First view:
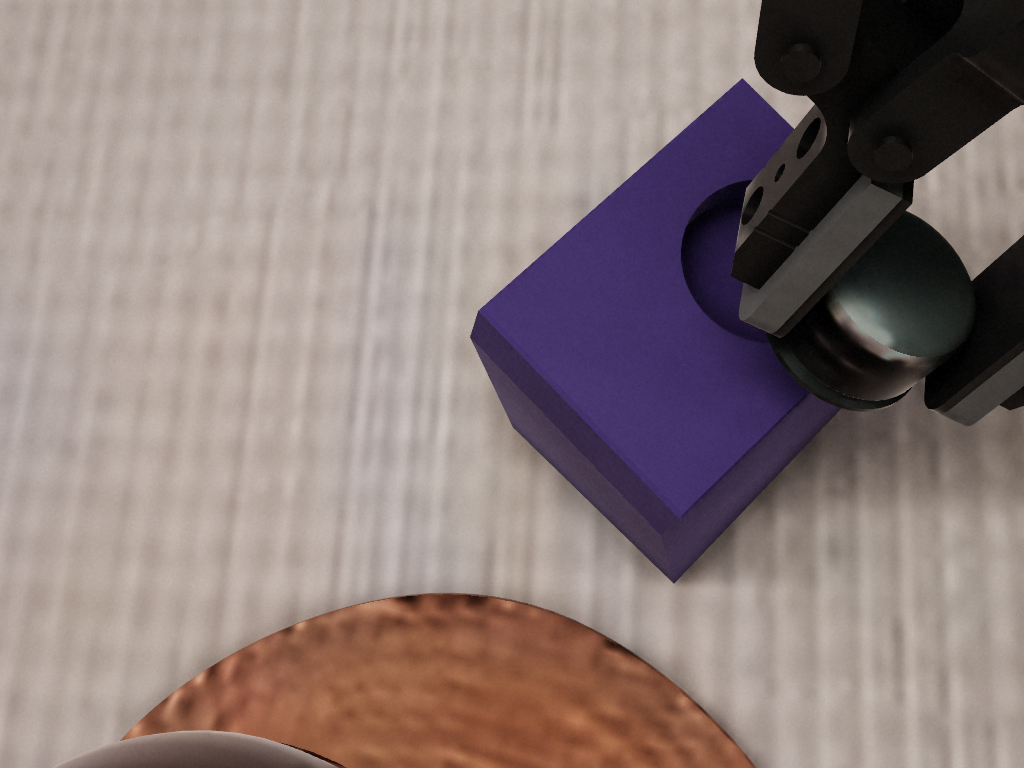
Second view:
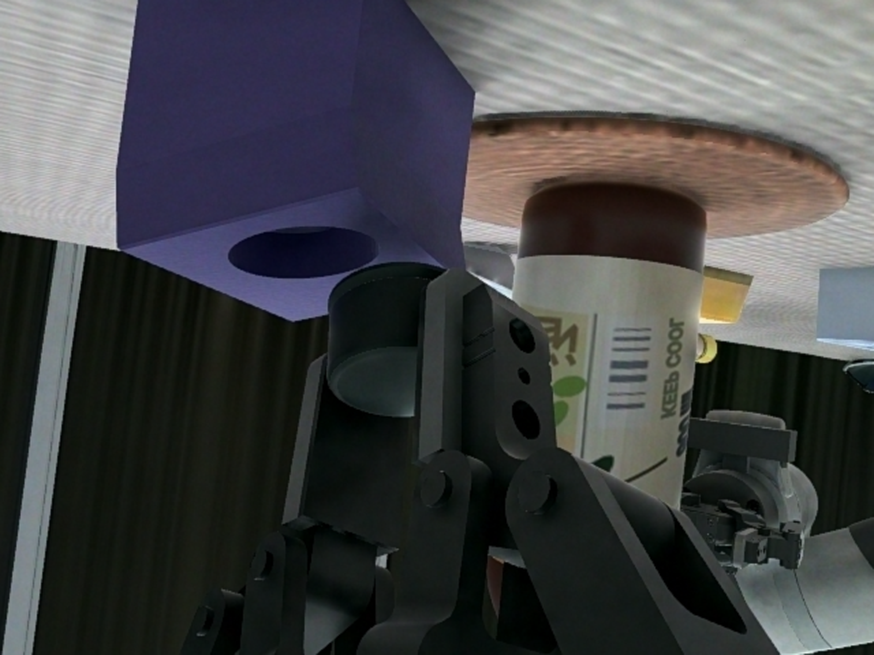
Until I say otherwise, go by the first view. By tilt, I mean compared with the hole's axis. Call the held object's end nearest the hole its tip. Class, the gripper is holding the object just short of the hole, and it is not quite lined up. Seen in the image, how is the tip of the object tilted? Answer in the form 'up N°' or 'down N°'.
down 12°

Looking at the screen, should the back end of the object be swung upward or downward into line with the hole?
downward

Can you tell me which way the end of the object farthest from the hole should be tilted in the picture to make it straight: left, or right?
Left

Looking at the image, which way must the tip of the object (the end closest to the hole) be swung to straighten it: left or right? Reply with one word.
right

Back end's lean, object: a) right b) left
a

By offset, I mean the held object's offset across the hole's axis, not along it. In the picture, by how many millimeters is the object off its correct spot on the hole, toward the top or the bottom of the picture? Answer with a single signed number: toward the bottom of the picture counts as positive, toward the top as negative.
+16.7 mm

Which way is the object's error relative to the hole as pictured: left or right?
Right

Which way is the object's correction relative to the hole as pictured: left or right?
Left
